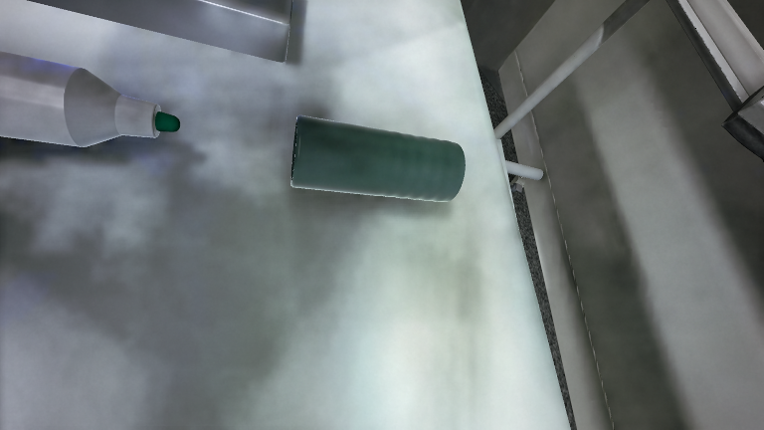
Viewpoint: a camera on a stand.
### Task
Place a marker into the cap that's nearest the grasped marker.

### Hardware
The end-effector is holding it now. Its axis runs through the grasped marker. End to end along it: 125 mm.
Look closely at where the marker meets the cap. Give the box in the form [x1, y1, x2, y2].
[0, 0, 410, 410]
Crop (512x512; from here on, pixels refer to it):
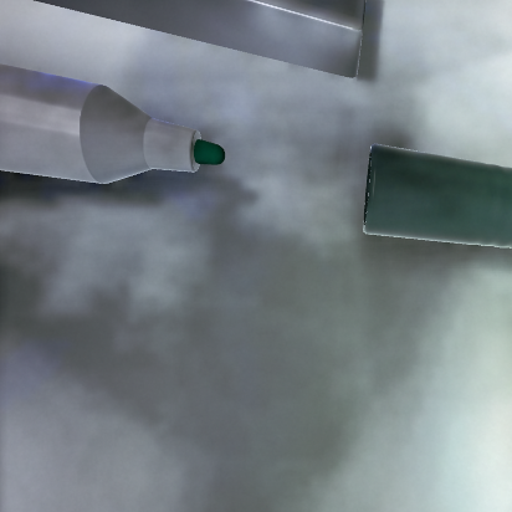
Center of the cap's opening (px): (367, 189)
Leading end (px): (224, 156)
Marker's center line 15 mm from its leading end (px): (114, 137)
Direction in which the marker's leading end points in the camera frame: [0.92, 0.09, 0.39]
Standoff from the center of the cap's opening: 24.0 mm
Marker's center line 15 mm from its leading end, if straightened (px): (117, 140)
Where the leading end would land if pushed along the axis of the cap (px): (368, 177)
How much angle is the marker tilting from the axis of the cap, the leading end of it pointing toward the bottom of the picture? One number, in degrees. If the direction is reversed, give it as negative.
+1
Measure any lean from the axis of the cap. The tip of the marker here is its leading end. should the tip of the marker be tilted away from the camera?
no
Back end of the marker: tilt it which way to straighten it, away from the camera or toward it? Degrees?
Away from the camera, 4°
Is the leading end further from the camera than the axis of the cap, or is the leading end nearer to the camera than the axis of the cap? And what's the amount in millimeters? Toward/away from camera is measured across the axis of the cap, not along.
Unclear from this view: probably between 11.0 mm nearer and 13.0 mm further. I'd look again from closer, or from another side.
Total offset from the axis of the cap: 2.4 mm
